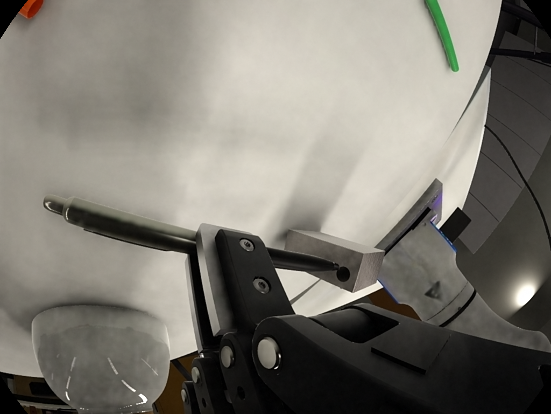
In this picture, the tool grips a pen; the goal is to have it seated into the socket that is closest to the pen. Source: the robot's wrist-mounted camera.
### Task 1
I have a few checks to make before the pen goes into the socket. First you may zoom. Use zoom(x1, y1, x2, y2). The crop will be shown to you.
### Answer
zoom(300, 230, 400, 330)
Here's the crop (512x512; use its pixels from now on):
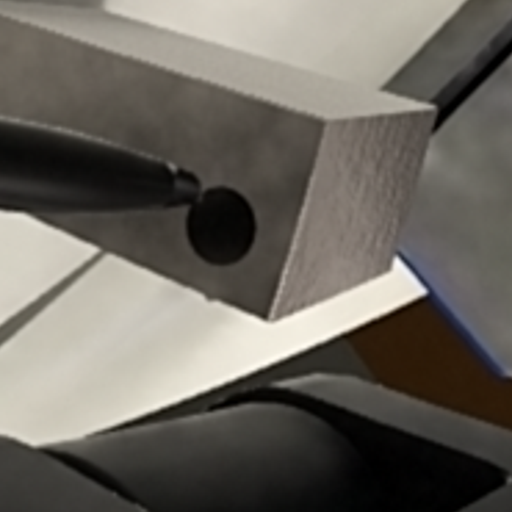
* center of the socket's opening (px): (220, 226)
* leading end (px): (189, 189)
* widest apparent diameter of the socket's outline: 80 px
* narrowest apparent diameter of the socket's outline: 70 px
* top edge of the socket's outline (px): (213, 186)
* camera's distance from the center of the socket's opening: 13.8 cm
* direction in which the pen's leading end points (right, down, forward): [0.80, 0.26, 0.54]
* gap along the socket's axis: 11.4 mm
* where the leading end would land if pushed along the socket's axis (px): (238, 181)

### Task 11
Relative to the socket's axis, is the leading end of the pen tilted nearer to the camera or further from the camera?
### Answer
nearer

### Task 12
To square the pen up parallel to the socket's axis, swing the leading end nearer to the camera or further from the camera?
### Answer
further

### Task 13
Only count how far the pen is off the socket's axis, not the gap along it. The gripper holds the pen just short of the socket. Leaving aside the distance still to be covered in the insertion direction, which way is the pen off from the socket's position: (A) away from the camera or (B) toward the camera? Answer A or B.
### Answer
B

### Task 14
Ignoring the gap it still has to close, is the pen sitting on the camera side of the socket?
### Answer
Yes

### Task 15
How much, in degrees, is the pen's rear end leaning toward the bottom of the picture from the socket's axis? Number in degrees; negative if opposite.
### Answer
-10.0

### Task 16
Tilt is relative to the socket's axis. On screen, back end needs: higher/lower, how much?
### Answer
Lower, 10.0°

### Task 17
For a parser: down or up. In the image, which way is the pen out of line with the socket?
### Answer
up

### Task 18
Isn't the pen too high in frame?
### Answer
Yes
